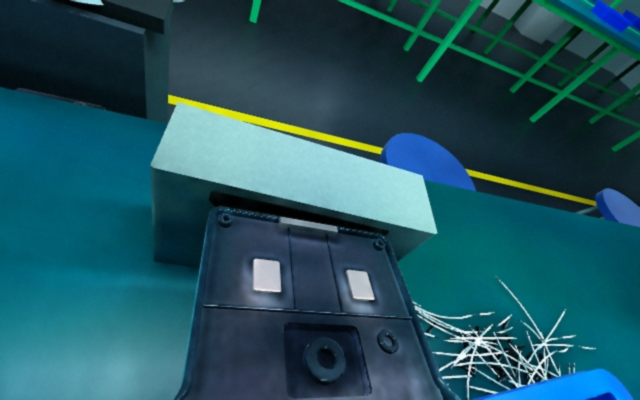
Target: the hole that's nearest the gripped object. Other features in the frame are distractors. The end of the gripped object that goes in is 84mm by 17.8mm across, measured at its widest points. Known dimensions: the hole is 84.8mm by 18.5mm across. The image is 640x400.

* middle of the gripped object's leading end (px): (302, 232)
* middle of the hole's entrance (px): (302, 222)
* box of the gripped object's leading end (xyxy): [214, 205, 380, 252]
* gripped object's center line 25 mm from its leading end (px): (308, 278)
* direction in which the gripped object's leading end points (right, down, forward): [-0.14, -0.68, 0.72]
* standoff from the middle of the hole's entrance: 4.3 mm
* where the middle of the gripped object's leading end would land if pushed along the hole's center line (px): (302, 224)
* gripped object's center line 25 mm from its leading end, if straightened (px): (300, 284)
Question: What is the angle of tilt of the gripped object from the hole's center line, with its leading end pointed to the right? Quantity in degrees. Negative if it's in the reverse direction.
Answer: -7
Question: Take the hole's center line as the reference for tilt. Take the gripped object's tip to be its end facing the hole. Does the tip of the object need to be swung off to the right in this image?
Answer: Yes.
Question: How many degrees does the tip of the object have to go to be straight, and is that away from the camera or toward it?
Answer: 10°, toward the camera
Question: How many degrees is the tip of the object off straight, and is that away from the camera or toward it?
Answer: 10°, away from the camera
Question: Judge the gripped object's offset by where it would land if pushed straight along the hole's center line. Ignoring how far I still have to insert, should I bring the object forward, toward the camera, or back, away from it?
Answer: I should bring it forward.
